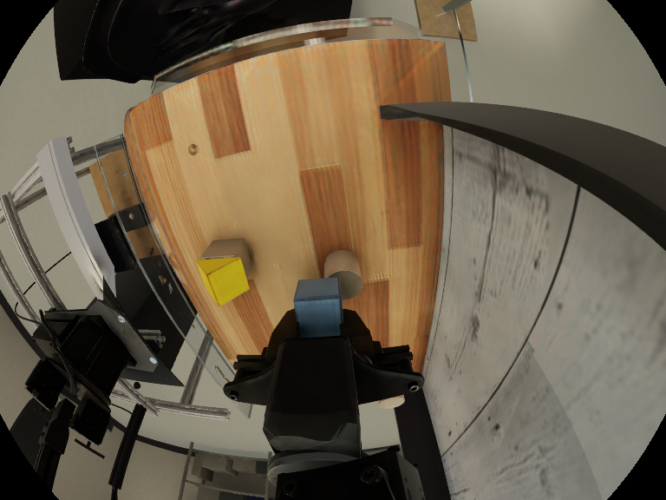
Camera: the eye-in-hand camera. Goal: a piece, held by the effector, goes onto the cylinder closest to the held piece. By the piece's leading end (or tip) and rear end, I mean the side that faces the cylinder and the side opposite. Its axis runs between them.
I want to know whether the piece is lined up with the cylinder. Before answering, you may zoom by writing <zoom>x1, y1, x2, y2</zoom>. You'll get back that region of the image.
<zoom>240, 250, 390, 400</zoom>
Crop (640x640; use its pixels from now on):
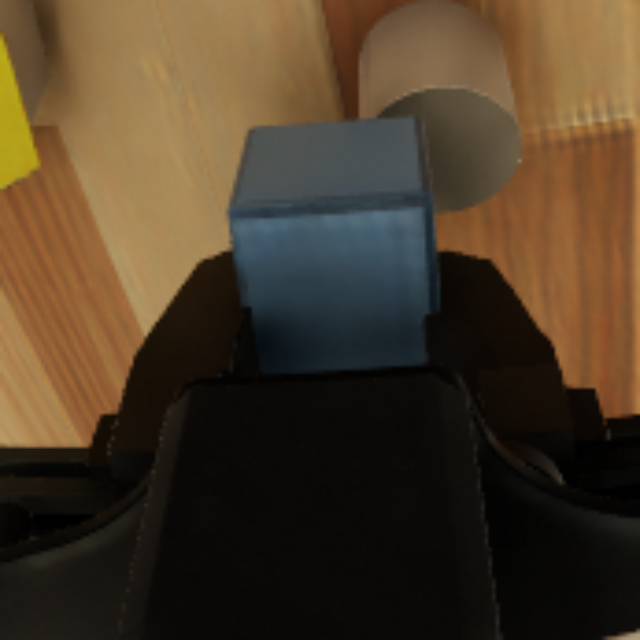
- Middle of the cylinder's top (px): (441, 154)
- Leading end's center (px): (350, 281)
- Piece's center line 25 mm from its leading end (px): (349, 369)
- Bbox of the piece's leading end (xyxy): [245, 111, 442, 423]
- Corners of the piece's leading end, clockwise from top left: (245, 123), (423, 111), (442, 413), (289, 423)
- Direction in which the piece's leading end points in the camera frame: [-0.03, -0.30, 0.95]
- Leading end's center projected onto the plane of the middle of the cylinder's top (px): (350, 213)
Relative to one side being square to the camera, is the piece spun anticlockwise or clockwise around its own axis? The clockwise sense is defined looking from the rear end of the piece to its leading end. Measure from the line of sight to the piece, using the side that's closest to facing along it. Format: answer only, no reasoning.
Anticlockwise
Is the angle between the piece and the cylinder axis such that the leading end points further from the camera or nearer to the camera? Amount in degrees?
Further, 13.0 degrees
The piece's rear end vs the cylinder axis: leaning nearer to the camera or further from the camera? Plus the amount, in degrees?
Nearer, 13.0 degrees
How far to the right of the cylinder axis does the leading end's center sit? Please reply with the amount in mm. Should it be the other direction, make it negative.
-16.7
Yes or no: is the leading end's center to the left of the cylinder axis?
Yes
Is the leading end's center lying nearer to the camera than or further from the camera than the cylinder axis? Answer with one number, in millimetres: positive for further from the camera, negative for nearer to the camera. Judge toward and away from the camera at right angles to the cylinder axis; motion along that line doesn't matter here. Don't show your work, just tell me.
12.6
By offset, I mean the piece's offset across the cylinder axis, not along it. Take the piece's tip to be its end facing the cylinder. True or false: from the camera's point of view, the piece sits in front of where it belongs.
False
